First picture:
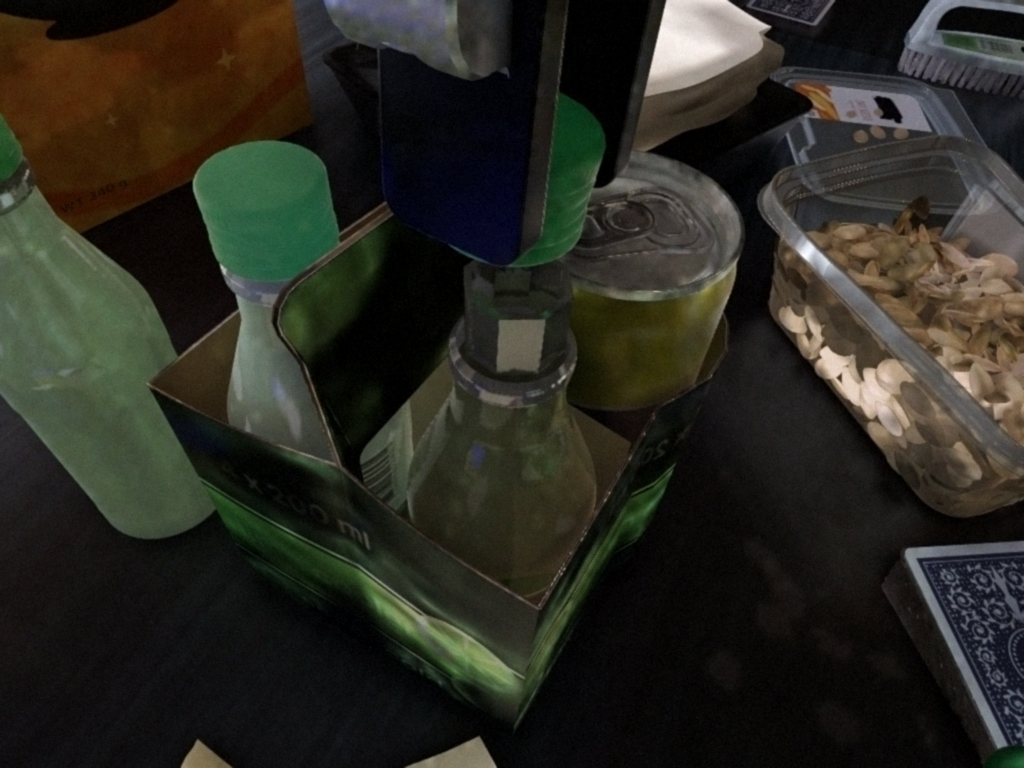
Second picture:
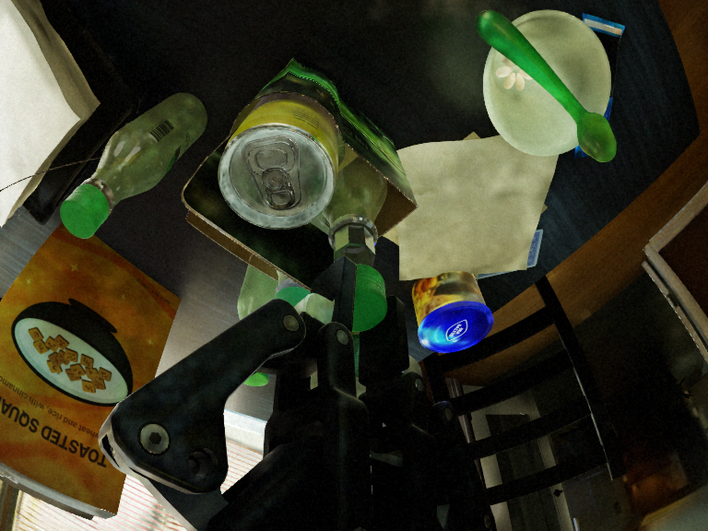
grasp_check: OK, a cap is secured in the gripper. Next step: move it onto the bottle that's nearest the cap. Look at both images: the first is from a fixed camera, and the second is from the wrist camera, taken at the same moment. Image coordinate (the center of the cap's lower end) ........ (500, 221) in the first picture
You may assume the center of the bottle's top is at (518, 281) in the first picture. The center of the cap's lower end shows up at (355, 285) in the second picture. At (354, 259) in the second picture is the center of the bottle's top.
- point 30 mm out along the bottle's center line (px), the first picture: (530, 126)
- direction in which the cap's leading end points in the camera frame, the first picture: [-0.18, 0.65, 0.74]
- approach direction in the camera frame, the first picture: [-0.05, 0.63, 0.77]
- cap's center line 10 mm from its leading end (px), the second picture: (356, 299)
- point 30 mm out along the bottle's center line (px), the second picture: (357, 307)
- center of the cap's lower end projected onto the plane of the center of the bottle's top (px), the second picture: (354, 265)
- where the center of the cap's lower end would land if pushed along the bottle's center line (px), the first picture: (497, 283)
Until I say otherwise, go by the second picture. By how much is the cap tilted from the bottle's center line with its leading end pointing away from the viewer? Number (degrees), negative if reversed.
8
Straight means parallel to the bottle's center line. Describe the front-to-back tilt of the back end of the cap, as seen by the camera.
Leaning toward the camera
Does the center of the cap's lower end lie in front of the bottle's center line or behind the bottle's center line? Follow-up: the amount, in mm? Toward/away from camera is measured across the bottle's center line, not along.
behind, 4 mm
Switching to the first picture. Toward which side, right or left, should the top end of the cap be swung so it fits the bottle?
left
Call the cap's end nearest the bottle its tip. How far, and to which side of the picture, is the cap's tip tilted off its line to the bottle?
7° to the left
